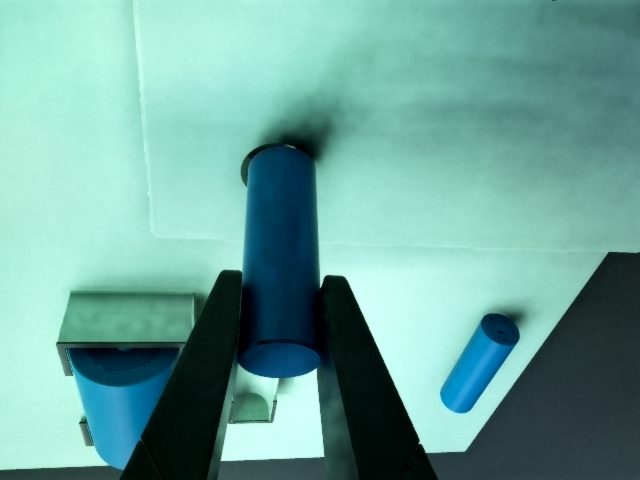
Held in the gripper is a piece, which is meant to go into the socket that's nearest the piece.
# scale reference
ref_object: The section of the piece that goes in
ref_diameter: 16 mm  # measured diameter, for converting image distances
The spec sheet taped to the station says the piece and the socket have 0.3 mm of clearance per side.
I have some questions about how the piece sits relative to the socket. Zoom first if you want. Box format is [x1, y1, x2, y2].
[110, 60, 440, 390]
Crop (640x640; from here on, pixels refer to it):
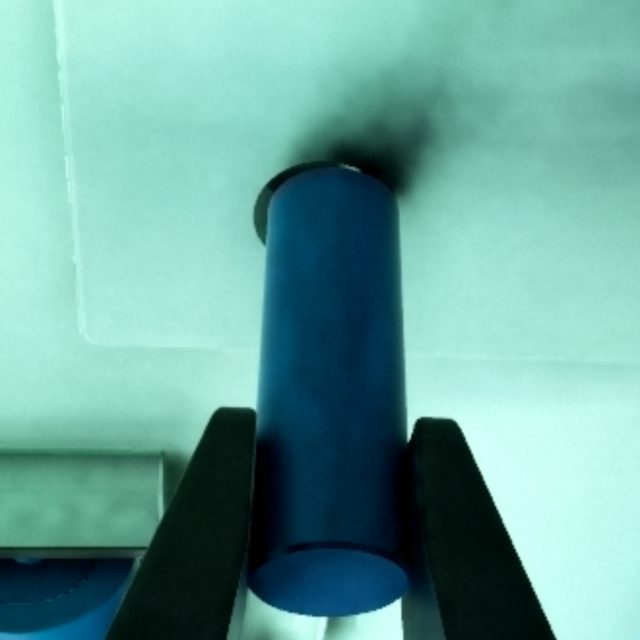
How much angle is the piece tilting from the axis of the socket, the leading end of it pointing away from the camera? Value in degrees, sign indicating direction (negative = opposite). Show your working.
If it were straight, the piece would be seen about 37° from end-on
It's seen about 45° from end-on
Its rear end leans 45 - 37 = 8° away from the camera, so its leading end points towards the camera
Answer: -8
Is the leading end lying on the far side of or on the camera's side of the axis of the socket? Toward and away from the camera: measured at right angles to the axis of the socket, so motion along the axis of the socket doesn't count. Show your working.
Leading end at [334, 212], socket at [321, 217]
Gap along the axis ≈ 3.6 mm
Pushed straight in, it lands at [332, 195]
Its miss has a component of 21.2 px towards the camera
Scale that way ≈ 6.38 px/mm
Offset = 21.2 / 6.38 = 3.3 mm
Answer: Camera's side
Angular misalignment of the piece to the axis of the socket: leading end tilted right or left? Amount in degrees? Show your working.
Leading end at [334, 212]
30 mm back along its center line: [331, 415]
If it were straight, that would be at [351, 389]
The difference has a component of 22.5 px left
At about 9.57 px/mm, that's 22.5 / 9.57 = 2.4 mm
Its rear end leans asin(2.4 / 30) = 5° that way, so its leading end points right
Answer: 5 degrees right
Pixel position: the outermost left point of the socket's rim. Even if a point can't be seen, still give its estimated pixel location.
[254, 223]
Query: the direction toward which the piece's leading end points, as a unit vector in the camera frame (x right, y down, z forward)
[-0.03, -0.79, 0.61]
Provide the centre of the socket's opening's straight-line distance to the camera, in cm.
13.9 cm
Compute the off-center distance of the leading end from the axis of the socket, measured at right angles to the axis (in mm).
3.7
